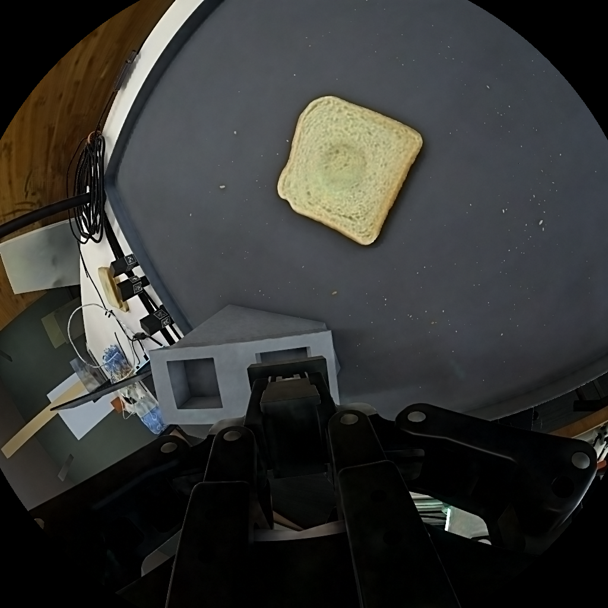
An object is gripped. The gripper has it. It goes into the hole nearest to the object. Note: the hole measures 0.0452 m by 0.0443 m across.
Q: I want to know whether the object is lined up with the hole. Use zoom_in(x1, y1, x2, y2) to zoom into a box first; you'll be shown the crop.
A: zoom_in(180, 290, 380, 490)
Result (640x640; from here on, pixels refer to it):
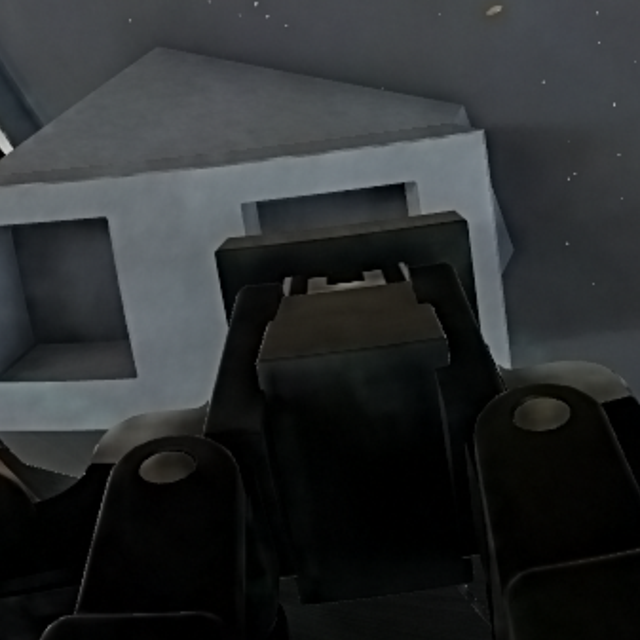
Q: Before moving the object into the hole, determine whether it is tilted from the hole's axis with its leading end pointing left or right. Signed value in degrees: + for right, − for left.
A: +1
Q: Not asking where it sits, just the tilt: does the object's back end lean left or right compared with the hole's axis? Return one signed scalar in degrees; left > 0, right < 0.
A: +1
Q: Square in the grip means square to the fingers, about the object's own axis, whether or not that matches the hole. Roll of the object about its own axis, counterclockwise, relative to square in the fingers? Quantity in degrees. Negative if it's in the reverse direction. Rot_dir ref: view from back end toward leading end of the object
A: 0
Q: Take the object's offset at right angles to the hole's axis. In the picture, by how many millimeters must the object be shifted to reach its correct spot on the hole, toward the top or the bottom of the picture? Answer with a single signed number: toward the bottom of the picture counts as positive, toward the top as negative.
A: +2.5 mm
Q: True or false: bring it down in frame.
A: True
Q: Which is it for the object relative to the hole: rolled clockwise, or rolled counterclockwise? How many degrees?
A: 0°
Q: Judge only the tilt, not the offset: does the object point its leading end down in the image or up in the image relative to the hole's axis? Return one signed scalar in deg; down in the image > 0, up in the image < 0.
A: +1
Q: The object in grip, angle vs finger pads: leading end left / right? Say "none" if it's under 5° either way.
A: none
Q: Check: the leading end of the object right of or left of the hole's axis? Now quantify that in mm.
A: right, 1.6 mm
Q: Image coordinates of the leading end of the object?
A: [356, 333]
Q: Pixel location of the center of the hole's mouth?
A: [340, 277]
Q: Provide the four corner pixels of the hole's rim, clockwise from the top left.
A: [240, 202], [418, 180], [439, 345], [267, 367]
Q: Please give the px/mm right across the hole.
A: 4.0
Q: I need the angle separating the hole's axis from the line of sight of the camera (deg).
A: 14°
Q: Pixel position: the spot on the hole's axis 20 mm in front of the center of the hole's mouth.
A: [343, 297]
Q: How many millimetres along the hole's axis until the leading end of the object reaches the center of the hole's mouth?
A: Can't tell exactly from nearly end-on: probably 52 to 72 mm. A side view would help.
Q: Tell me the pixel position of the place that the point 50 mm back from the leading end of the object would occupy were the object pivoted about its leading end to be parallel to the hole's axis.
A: [375, 455]
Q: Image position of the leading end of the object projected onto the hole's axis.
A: [347, 346]
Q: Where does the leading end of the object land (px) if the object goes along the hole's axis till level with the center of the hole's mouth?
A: [347, 267]
